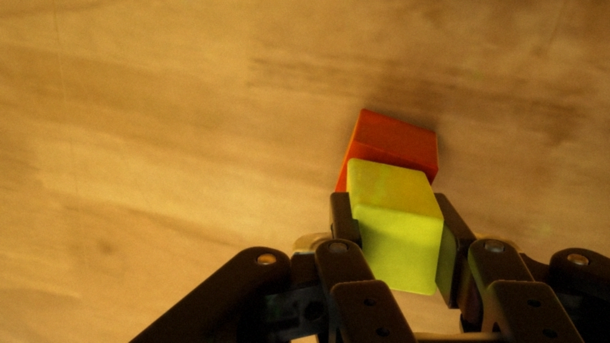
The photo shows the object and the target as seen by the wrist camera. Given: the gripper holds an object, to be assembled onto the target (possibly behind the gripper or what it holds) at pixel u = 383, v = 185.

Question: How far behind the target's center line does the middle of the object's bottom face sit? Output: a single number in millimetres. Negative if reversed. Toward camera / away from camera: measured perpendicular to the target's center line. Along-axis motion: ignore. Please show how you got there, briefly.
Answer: Leading end at (384, 198), target at (383, 185)
Gap along the axis ≈ 5.0 mm
Pushed straight on, it lands at (384, 191)
Its miss has a component of 6.1 px away from the viewer
Scale that way ≈ 2.31 px/mm
Offset = 6.1 / 2.31 = 2.6 mm
Answer: 2.6
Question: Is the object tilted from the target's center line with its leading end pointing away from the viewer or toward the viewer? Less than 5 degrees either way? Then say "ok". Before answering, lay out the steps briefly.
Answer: Leading end at (384, 198)
30 mm back along its center line: (395, 245)
If it were straight, that would be at (378, 247)
The difference has a component of 4.1 px toward the viewer
At about 2.58 px/mm, that's 4.1 / 2.58 = 1.6 mm
Its tail end leans asin(1.6 / 30) = 3° that way, so its leading end points away from the viewer
Answer: ok
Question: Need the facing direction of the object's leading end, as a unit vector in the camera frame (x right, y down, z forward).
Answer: [0.02, -0.44, 0.90]
